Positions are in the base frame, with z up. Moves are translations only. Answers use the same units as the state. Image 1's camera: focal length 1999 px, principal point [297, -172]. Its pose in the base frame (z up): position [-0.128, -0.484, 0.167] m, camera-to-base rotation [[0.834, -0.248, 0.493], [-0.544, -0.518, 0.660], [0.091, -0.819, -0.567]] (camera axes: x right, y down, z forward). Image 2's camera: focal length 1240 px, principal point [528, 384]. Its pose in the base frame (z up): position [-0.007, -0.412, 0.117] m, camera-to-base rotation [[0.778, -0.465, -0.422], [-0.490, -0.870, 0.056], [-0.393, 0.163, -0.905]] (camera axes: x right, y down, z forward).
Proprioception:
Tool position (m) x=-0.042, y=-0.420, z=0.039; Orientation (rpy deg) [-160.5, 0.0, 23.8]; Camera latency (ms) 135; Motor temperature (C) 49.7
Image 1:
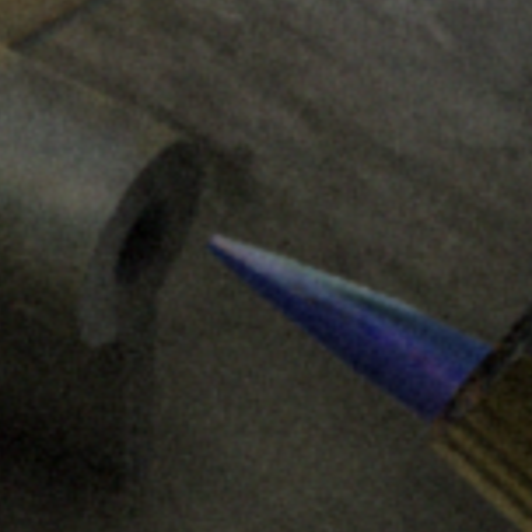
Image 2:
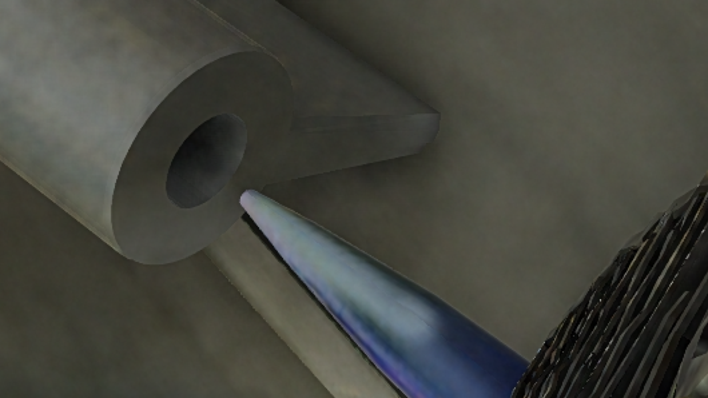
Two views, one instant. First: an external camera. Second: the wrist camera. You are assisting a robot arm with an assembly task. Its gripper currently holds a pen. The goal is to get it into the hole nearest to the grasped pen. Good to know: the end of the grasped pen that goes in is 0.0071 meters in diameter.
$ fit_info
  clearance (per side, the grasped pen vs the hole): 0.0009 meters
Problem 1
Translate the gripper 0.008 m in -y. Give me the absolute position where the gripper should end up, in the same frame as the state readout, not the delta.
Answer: x=-0.042, y=-0.428, z=0.039
